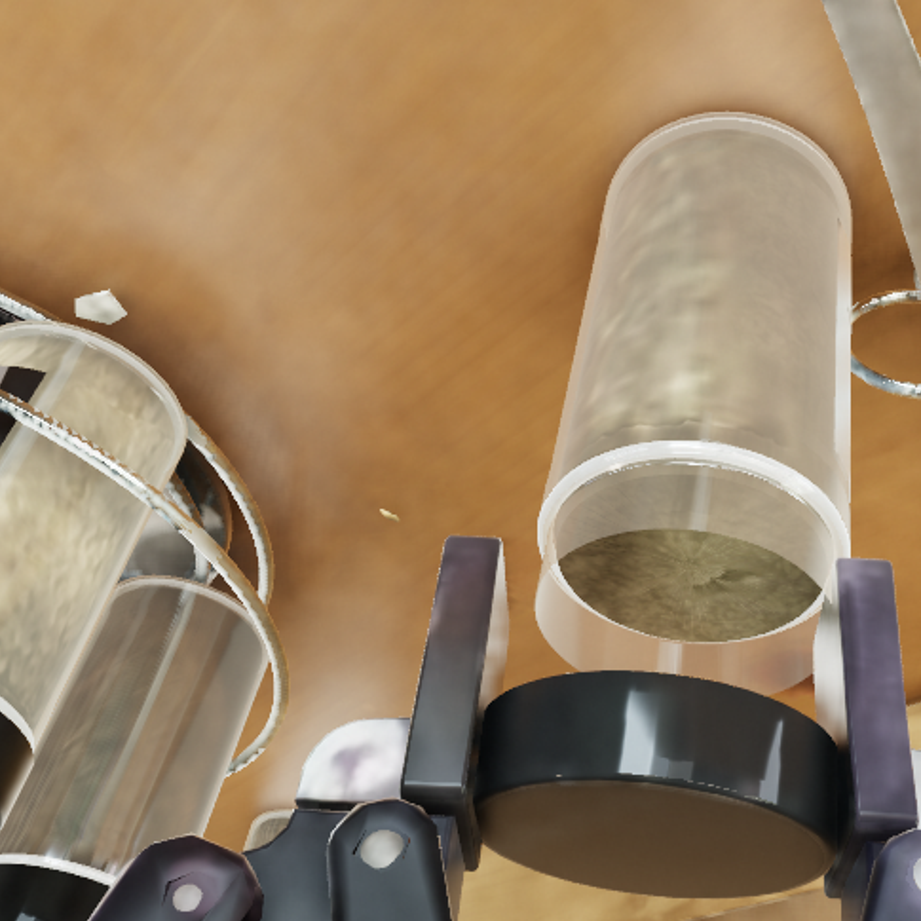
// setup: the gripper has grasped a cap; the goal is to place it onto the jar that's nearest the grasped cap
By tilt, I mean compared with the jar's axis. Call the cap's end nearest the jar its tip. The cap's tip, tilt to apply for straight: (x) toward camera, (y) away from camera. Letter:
y

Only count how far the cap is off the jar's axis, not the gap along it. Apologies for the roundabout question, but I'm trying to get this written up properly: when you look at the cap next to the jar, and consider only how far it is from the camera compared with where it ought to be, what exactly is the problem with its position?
It's too far from the camera

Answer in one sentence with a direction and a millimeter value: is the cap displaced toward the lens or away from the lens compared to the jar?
It is displaced 2.0 mm away from the lens.
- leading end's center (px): (658, 748)
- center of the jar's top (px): (690, 565)
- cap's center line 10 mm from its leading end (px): (650, 826)
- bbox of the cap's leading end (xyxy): [480, 668, 840, 810]
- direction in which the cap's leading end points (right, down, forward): [0.11, -0.85, 0.51]
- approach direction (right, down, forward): [0.12, -0.78, 0.61]
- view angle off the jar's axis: 52 deg
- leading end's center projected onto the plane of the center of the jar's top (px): (678, 573)
